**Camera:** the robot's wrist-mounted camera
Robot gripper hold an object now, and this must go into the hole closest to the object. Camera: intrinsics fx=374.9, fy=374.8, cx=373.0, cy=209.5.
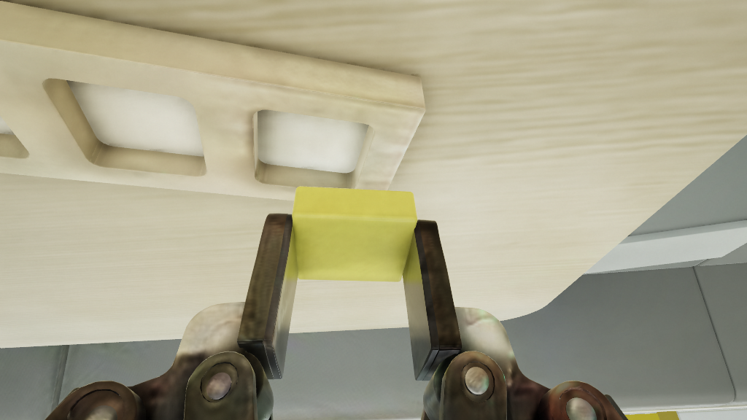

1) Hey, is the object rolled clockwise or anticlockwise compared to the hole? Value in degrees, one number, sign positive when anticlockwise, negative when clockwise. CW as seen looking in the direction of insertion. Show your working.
Across its leading end, its midline runs from (298, 221) to (405, 225)
Matched to the hole, that would run from (298, 216) to (403, 230)
So it's rolled about 8° anticlockwise
=> 8

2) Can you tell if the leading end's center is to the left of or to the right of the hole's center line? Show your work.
Leading end at (352, 223), hole at (310, 157)
Gap along the axis ≈ 23.7 mm
Pushed straight in, it lands at (351, 160)
Its miss has a component of 41.1 px to the right
Scale that way ≈ 3.08 px/mm
Offset = 41.1 / 3.08 = 13.3 mm
=> right

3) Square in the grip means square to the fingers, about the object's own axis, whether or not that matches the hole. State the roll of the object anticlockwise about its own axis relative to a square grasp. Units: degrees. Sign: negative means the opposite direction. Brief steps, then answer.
Across its leading end, its midline runs from (298, 221) to (405, 225)
Square in the fingers, that would run from (298, 221) to (405, 224)
So it's rolled about 1° clockwise
=> -1

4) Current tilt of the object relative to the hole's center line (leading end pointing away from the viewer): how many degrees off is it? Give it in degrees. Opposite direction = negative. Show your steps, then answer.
If it were straight, the object would be seen about 60° from end-on
It's seen about 49° from end-on
Its rear end leans 60 - 49 = 11° toward the viewer, so its leading end points away from the viewer
=> 11

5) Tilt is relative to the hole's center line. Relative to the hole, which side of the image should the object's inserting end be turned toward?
Left

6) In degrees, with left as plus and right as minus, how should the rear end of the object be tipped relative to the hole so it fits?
-2°

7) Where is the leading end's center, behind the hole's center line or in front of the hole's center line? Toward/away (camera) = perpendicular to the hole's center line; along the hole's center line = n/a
behind

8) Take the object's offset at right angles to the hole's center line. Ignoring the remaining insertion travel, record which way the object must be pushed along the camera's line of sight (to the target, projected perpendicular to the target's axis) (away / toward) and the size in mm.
Toward, 1.1 mm

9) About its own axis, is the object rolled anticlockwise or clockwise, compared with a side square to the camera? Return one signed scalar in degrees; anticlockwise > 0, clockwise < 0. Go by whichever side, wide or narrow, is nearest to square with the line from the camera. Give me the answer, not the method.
-3
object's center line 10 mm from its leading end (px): (352, 250)
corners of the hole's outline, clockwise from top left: (252, 107), (377, 125), (353, 193), (254, 183)
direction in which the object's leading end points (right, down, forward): [-0.03, -0.73, 0.69]
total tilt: 12°
